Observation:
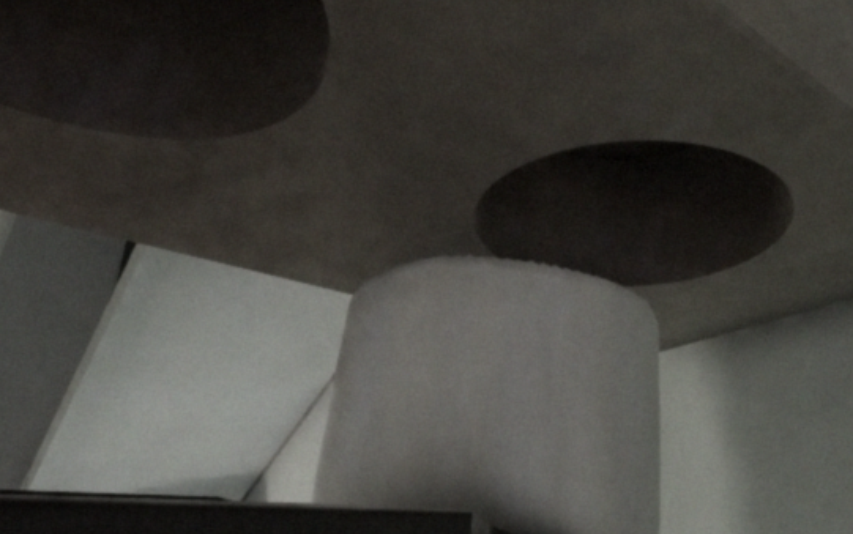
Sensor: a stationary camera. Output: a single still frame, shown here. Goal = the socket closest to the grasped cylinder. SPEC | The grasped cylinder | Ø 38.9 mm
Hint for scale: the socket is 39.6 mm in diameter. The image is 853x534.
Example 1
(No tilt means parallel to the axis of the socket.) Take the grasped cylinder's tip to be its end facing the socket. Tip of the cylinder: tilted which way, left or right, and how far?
3° to the right
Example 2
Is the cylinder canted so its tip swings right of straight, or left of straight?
Right
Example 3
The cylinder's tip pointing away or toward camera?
toward
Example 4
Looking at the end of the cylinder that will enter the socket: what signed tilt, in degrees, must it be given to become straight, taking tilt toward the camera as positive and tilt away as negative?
-2°
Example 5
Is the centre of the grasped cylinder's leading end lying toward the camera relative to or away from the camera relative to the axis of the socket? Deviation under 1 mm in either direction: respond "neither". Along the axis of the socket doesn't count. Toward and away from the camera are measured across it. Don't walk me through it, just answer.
away
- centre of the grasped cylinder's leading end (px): [508, 304]
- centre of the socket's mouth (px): [631, 229]
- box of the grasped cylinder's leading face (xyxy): [357, 248, 655, 342]
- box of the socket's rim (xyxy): [473, 140, 794, 286]
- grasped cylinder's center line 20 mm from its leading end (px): [494, 469]
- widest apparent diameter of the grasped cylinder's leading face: 299 px
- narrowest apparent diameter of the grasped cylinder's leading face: 89 px
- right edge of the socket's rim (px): [790, 227]
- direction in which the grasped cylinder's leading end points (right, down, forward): [0.06, -0.92, 0.38]
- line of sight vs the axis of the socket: 64 degrees
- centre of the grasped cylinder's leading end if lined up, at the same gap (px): [634, 288]
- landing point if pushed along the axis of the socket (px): [510, 248]
